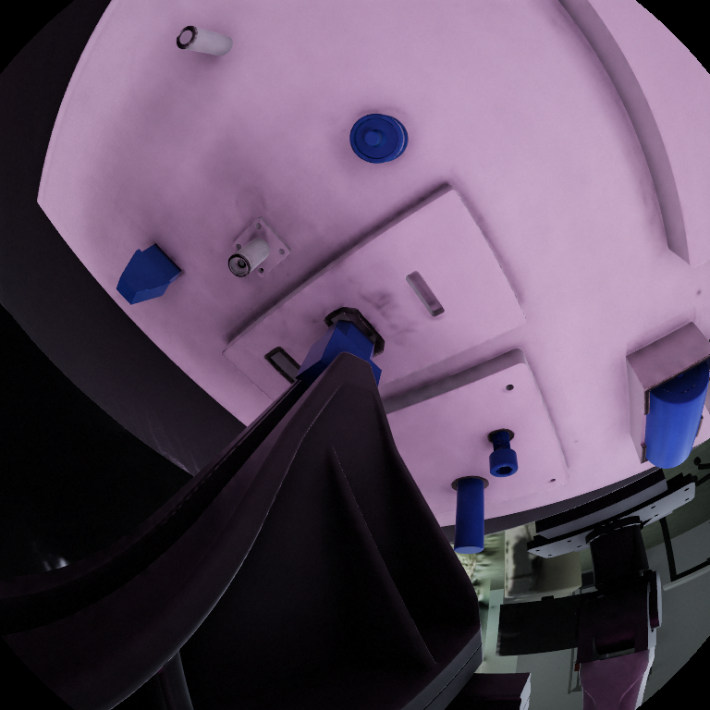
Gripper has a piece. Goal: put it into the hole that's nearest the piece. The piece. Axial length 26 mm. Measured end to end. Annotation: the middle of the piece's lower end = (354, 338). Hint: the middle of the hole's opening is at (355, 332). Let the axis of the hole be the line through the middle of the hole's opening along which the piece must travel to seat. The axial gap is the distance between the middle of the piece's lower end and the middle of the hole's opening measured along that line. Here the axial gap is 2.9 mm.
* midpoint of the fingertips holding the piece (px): (335, 367)
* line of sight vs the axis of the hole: 38°
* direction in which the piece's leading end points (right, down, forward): [0.22, -0.62, 0.75]
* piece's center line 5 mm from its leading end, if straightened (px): (351, 346)
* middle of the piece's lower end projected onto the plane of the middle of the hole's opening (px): (356, 333)
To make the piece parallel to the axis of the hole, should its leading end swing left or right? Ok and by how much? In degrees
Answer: left, 1°
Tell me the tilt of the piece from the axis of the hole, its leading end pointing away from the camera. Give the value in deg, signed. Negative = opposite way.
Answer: 0
